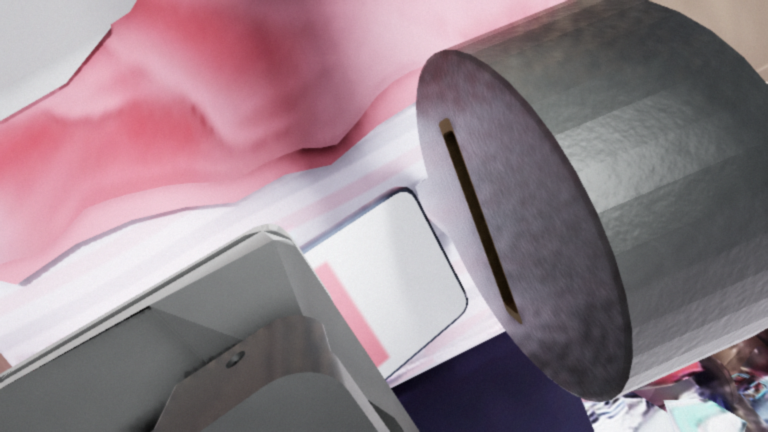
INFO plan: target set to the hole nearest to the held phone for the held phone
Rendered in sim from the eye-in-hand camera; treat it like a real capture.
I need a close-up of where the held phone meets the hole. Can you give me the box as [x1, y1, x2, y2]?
[230, 20, 560, 350]
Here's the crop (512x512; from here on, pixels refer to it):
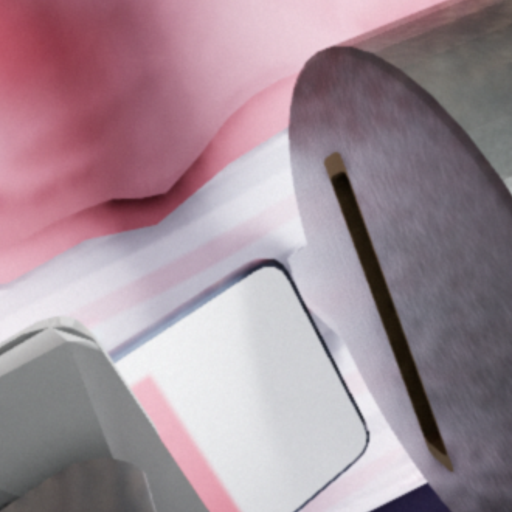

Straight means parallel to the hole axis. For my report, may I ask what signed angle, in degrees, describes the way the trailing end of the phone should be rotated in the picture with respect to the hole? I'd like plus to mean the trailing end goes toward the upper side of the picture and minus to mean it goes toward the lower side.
+13°

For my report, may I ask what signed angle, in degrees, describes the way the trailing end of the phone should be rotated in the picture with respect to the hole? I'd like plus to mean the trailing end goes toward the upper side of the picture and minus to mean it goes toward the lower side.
+13°

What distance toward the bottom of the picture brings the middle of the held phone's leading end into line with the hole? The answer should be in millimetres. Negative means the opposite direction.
-1.5

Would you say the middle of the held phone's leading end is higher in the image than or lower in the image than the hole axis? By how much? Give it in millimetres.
1.5 mm lower

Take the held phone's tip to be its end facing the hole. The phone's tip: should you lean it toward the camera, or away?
toward

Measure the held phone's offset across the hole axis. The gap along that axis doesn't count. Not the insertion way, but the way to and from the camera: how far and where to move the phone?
27.8 mm closer to the camera

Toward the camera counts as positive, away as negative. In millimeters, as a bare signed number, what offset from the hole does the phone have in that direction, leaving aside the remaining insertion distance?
-27.8

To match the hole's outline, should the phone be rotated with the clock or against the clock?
against

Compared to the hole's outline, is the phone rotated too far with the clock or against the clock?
with

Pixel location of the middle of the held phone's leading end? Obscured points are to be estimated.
(325, 350)

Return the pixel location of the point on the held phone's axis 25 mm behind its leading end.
(263, 397)

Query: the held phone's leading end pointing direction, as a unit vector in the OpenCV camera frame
[0.80, -0.54, 0.27]

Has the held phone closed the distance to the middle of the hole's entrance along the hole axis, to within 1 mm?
No

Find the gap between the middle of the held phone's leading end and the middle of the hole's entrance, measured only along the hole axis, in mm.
14.3

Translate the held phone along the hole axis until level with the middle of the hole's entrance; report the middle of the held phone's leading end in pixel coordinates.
(366, 333)

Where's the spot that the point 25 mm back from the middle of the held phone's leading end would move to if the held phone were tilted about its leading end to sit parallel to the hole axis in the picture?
(252, 381)

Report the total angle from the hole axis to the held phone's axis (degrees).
18
